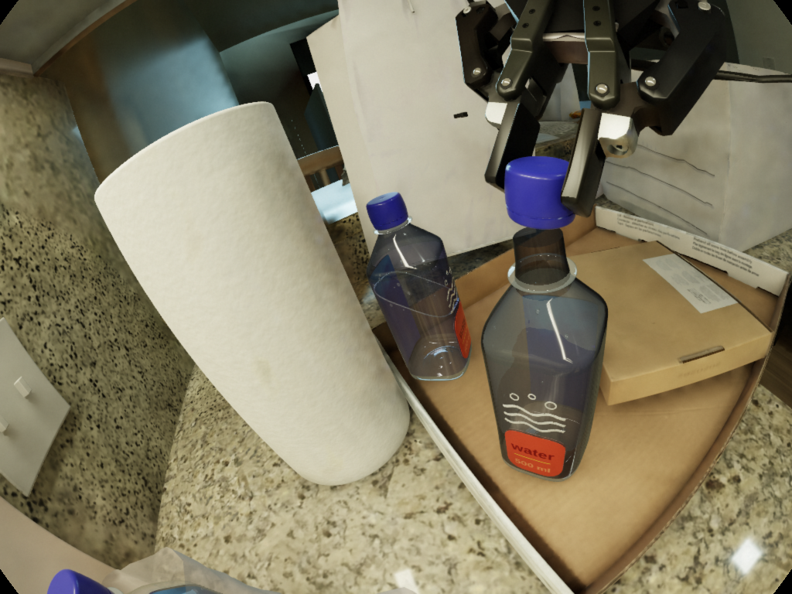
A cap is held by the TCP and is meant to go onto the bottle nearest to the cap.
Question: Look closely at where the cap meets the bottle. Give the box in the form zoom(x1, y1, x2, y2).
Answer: zoom(480, 130, 610, 260)
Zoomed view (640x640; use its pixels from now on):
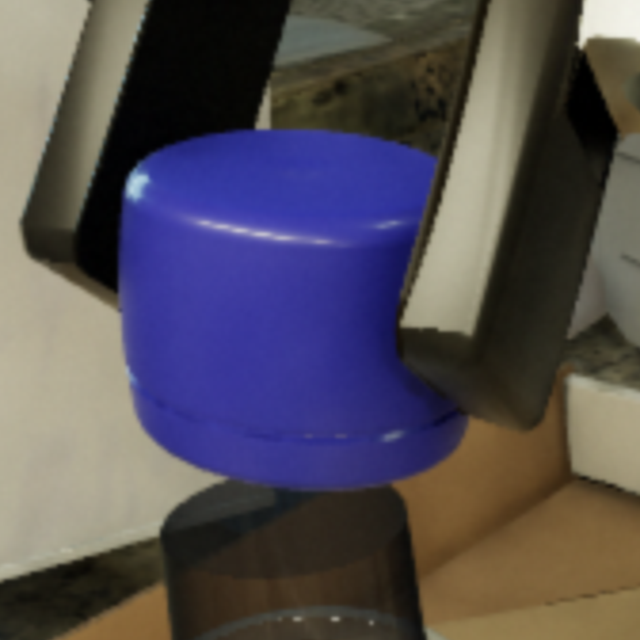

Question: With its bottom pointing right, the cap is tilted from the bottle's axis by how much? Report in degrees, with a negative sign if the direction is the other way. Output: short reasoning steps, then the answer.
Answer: Bottom at (300, 415)
20 mm back along its center line: (300, 190)
If it were straight, that would be at (263, 189)
The difference has a component of 36.7 px right
At about 12.11 px/mm, that's 36.7 / 12.11 = 3.0 mm
Its rear end leans asin(3.0 / 20) = 9° that way, so its bottom points left
=> -9

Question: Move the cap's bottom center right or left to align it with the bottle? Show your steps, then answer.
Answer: Bottom at (300, 415), bottle at (283, 518)
Gap along the axis ≈ 9.8 mm
Pushed straight on, it lands at (314, 519)
Its miss has a component of 31.2 px right
Scale that way ≈ 11.05 px/mm
Offset = 31.2 / 11.05 = 2.8 mm
=> left

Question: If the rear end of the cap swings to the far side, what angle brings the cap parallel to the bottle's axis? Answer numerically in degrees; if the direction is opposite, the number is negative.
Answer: 3

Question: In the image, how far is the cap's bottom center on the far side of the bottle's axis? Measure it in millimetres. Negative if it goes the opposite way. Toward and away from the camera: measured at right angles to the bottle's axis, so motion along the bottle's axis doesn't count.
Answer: -1.0

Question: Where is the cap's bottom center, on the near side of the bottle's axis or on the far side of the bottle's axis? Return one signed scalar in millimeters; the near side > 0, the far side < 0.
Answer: 1.0
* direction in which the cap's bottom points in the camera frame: [0.19, 0.78, 0.60]
